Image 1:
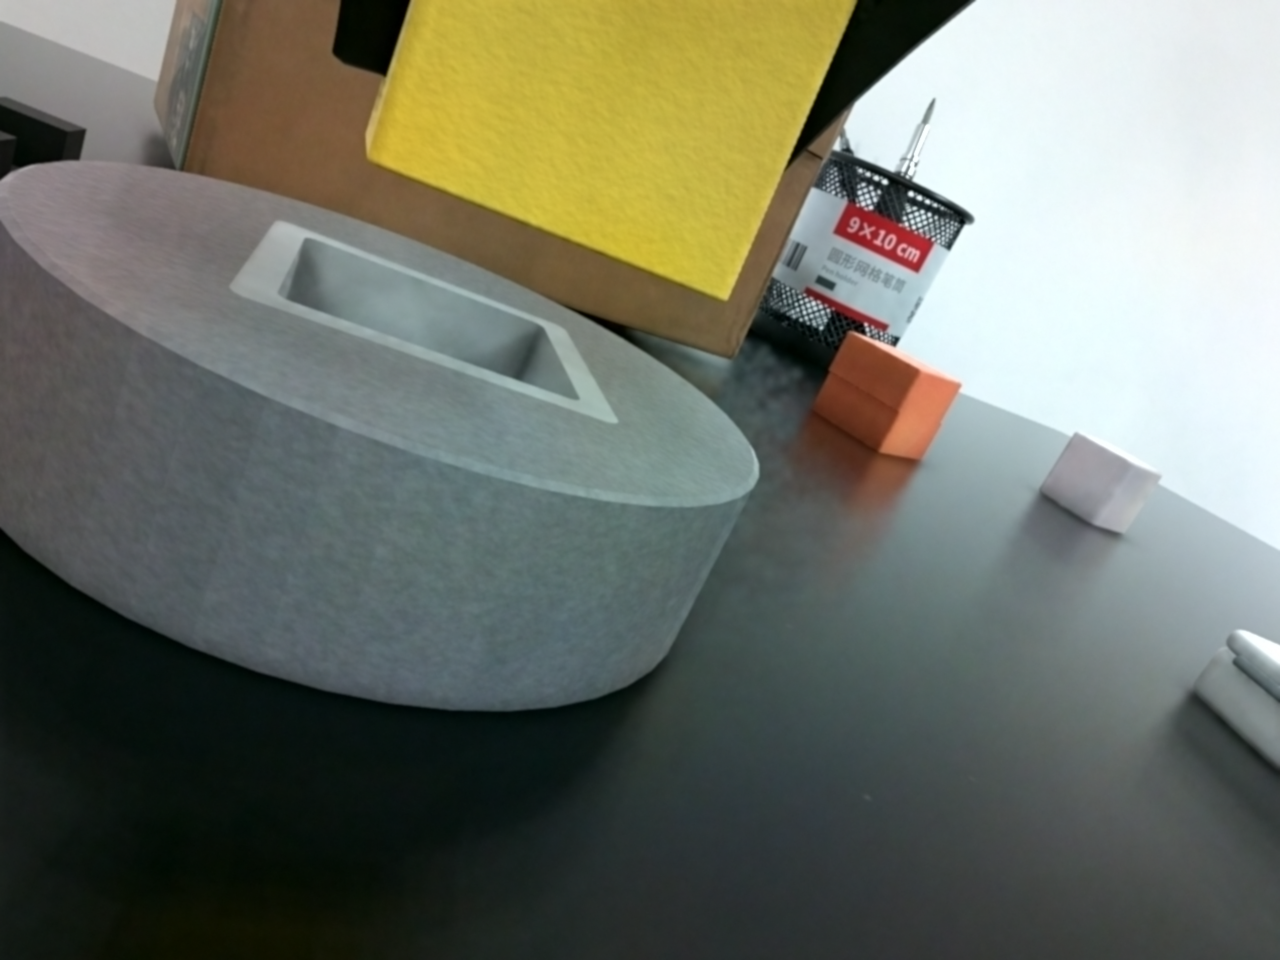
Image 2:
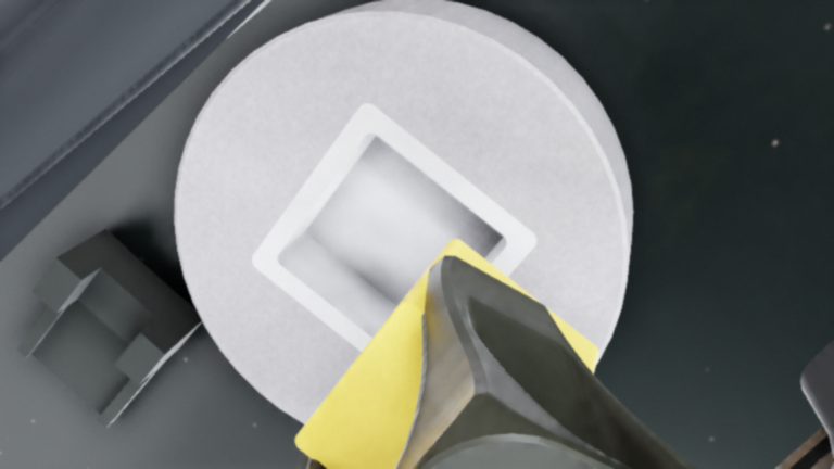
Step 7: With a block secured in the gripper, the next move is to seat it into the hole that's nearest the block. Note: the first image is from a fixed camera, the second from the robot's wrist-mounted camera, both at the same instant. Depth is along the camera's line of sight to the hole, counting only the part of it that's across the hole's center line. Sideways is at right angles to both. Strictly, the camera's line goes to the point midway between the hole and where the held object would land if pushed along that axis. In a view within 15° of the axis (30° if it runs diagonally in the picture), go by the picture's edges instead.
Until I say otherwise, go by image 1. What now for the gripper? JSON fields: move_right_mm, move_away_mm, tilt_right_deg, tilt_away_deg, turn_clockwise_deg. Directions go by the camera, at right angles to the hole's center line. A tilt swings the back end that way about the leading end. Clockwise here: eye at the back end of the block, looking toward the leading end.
{"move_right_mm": -6.6, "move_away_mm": 24.4, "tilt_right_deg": 1, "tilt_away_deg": -2, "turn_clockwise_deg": 1}

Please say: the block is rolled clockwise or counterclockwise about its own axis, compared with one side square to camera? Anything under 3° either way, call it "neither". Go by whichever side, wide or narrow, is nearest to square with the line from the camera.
Counterclockwise
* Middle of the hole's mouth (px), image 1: [433, 313]
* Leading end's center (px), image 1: [532, 214]
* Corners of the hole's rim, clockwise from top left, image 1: [305, 235], [542, 325], [582, 403], [275, 296]
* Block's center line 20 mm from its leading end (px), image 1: [601, 21]
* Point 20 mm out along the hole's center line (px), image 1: [486, 171]
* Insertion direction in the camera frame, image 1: [-0.41, 0.86, 0.31]
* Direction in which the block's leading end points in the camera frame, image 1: [-0.38, 0.88, 0.28]
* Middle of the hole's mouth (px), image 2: [388, 251]
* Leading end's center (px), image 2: [472, 357]
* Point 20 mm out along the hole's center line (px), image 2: [359, 286]
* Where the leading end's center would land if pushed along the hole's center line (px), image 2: [490, 315]
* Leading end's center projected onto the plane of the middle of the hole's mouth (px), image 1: [467, 380]

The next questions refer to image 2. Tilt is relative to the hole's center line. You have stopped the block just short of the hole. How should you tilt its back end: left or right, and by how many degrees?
Right, 2°

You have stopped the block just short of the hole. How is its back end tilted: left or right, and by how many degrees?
Left, 2°
